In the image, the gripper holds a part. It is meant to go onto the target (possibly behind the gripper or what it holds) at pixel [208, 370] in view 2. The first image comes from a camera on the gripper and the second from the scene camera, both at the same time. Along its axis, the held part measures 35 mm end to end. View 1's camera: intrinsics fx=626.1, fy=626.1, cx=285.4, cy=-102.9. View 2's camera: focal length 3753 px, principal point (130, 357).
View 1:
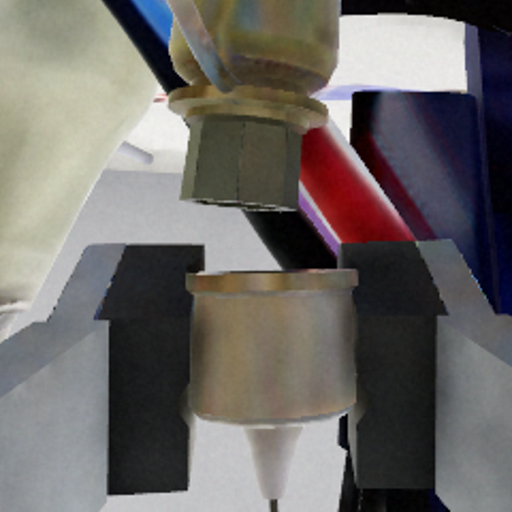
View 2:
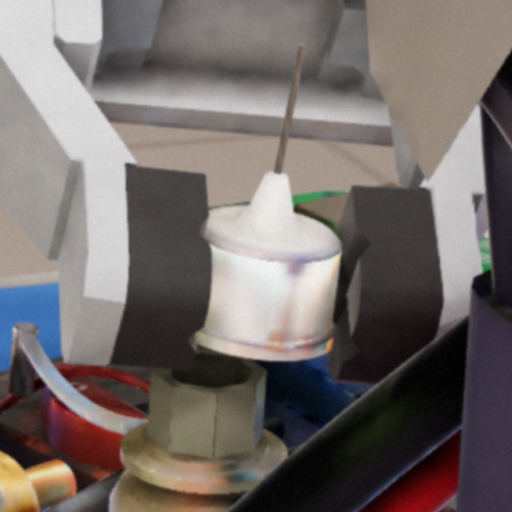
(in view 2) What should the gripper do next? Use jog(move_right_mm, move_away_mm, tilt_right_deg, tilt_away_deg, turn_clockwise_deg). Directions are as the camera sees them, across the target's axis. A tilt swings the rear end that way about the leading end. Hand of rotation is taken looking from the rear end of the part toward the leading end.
jog(-4.9, 1.9, -5, -1, 0)
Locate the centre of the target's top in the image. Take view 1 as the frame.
(238, 205)
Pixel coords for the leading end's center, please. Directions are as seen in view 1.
(271, 271)
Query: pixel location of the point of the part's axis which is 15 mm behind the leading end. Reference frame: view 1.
(272, 440)
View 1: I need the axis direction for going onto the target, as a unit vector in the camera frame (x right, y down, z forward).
[0.07, -0.87, 0.49]
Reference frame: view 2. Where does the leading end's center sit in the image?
(252, 329)
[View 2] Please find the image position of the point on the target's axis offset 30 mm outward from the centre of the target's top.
(222, 130)
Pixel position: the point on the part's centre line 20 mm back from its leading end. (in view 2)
(277, 168)
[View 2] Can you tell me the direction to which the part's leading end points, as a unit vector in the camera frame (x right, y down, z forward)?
[-0.13, 0.92, 0.36]
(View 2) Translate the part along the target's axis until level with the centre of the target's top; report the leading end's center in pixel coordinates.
(249, 379)
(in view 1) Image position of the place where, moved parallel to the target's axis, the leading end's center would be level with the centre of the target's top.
(276, 210)
